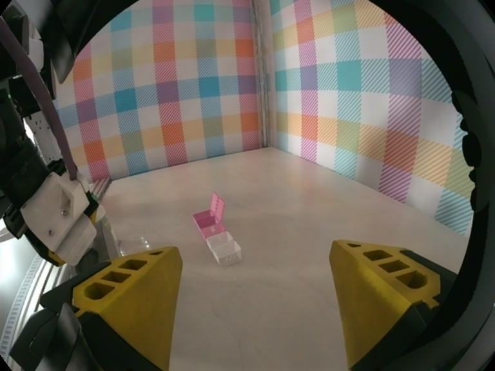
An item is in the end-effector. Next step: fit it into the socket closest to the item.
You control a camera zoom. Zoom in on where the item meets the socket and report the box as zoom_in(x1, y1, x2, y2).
zoom_in(30, 200, 130, 300)
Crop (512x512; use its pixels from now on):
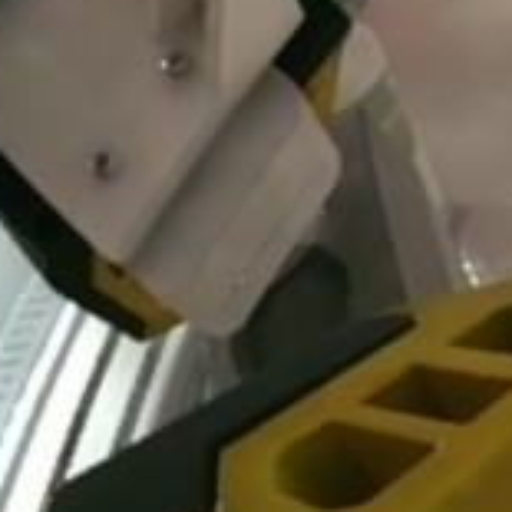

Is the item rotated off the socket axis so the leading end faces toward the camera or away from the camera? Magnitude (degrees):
0 degrees

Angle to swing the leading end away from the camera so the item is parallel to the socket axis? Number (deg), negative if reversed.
0

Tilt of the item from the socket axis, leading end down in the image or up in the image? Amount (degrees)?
Down, 2 degrees

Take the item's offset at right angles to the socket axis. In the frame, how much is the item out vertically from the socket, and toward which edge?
16 mm, toward the top edge

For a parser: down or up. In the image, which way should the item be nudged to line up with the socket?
down

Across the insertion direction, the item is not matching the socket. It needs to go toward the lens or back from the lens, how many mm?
Toward the lens, 24 mm.

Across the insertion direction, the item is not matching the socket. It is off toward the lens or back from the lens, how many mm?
Back from the lens, 24 mm.

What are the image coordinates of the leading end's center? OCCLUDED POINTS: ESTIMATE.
[270, 225]

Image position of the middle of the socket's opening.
[287, 316]

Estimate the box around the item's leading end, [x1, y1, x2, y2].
[219, 165, 324, 290]

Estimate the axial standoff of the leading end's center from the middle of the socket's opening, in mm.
3 mm

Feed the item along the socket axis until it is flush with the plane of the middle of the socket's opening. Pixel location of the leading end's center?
[277, 232]
